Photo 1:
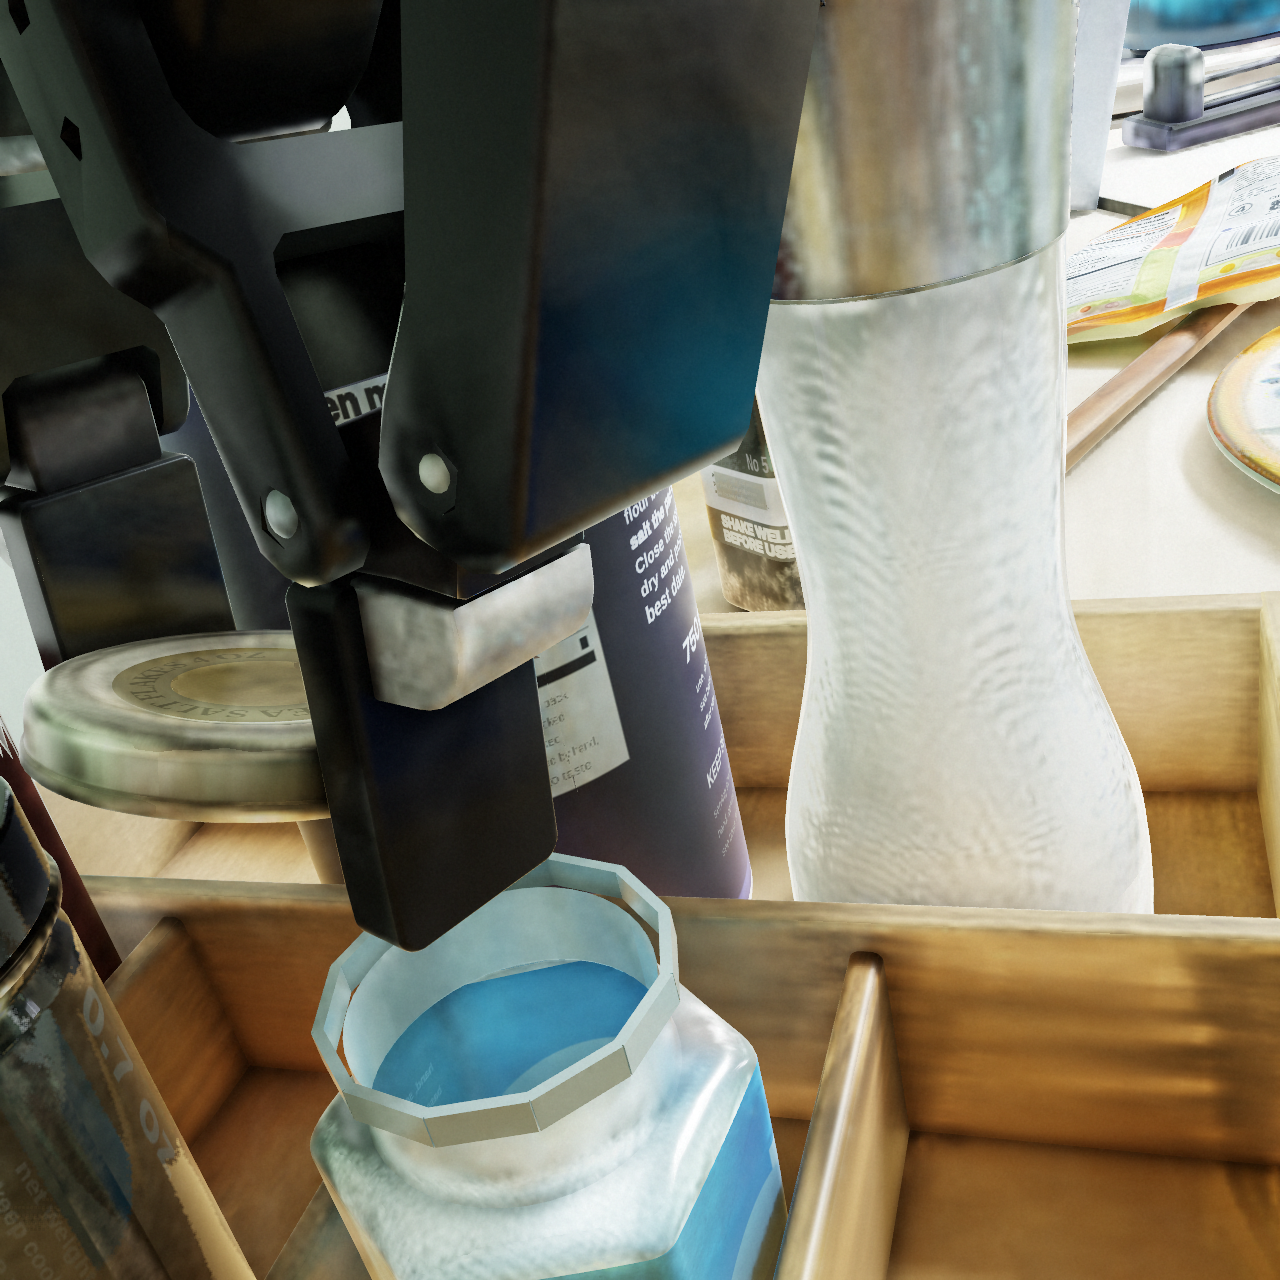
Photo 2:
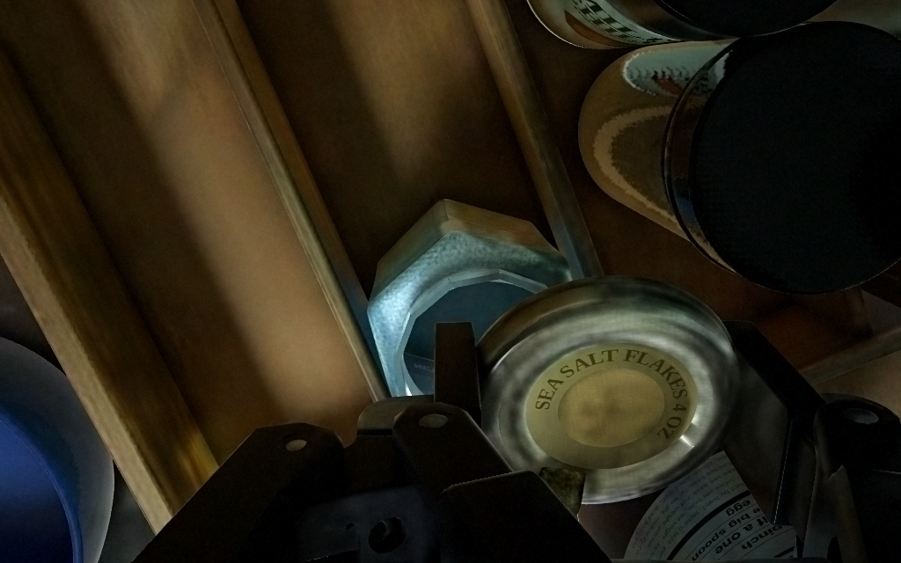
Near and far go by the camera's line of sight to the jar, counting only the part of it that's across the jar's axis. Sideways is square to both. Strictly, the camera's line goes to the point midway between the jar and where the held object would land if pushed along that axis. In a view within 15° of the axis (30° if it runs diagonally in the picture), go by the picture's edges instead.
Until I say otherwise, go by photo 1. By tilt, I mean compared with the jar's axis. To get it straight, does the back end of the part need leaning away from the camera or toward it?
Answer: Toward the camera

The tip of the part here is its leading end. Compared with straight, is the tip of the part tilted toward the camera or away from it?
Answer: The tip is tilted 9° toward the camera.

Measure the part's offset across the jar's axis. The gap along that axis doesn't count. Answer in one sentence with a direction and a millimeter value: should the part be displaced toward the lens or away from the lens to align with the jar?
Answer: It should be displaced 11 mm toward the lens.

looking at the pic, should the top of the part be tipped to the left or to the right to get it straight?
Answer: left

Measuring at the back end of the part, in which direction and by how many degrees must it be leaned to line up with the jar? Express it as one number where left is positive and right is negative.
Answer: +19°

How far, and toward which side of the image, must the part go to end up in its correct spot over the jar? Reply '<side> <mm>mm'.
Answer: right 14mm
